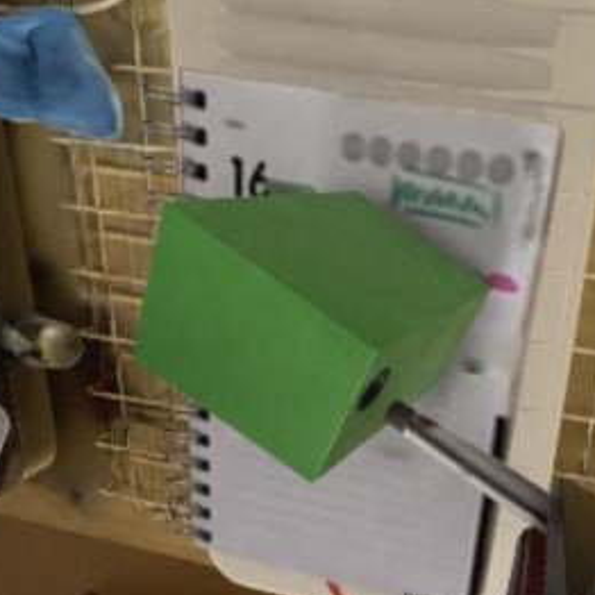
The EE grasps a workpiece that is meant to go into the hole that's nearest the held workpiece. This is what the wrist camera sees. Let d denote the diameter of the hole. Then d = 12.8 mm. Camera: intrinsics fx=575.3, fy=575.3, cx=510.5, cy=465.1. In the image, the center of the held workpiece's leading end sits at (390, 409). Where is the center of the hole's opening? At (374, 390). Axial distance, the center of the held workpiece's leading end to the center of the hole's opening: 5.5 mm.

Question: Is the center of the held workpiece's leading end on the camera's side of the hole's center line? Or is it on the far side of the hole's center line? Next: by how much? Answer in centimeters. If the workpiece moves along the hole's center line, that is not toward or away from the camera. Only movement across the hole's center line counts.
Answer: Can't tell exactly from this view: somewhere between 0.00 cm and 1.20 cm to the far side. A closer look or another angle would help.
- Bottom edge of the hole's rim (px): (360, 409)
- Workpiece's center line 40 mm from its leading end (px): (507, 486)
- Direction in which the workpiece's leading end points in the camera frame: [-0.83, -0.55, 0.00]
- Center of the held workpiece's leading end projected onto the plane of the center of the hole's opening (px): (374, 398)
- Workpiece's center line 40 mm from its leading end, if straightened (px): (504, 490)
